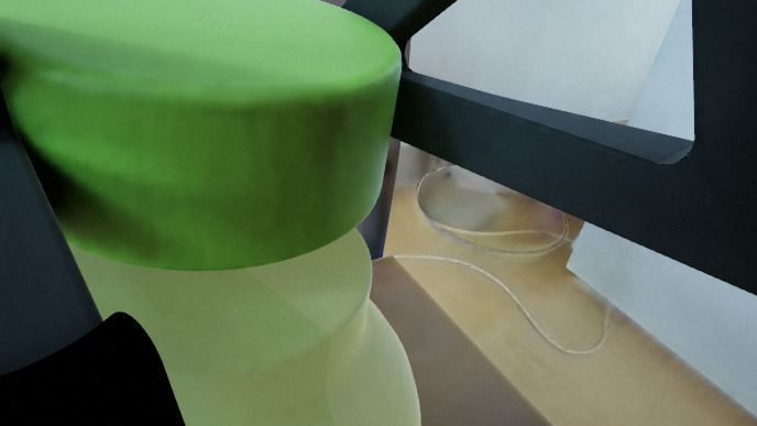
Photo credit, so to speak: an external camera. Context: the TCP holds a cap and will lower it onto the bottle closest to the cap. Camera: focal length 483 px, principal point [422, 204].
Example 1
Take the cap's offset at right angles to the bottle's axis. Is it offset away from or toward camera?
Away

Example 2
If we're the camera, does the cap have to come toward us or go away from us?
toward us

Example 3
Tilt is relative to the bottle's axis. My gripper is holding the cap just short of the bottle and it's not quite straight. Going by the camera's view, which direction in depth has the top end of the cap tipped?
Toward the camera

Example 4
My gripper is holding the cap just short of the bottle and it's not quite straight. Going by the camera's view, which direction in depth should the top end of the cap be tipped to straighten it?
Away from the camera
